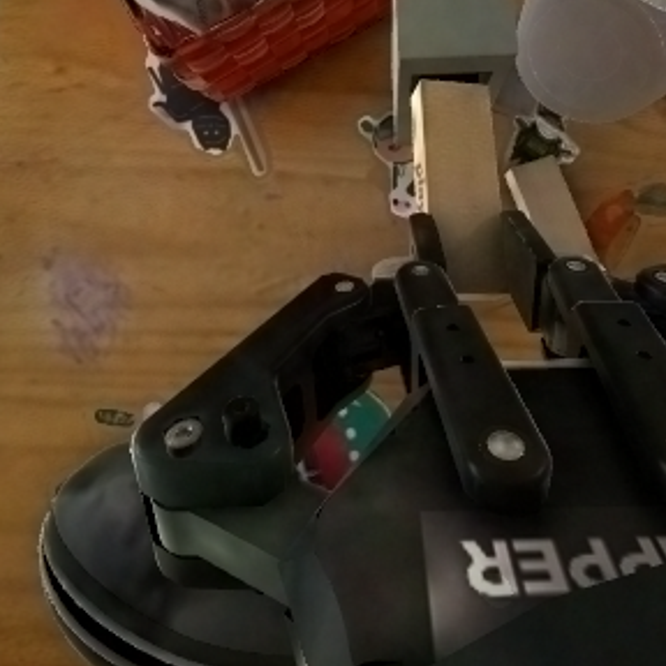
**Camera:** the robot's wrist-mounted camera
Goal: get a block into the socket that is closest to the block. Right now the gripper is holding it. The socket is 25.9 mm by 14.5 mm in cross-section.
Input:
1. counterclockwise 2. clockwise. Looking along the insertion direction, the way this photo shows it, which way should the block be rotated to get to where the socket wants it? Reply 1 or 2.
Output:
1
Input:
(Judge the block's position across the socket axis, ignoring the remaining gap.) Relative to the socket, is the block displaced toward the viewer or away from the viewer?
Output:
Toward the viewer
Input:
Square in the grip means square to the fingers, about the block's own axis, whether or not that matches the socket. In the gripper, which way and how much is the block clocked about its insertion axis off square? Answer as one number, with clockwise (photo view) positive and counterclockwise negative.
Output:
10°
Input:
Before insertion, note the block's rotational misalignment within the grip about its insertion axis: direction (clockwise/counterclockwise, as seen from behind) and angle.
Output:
Clockwise, 10°
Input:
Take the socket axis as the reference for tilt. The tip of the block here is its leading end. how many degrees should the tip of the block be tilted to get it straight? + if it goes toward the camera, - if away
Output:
+8°
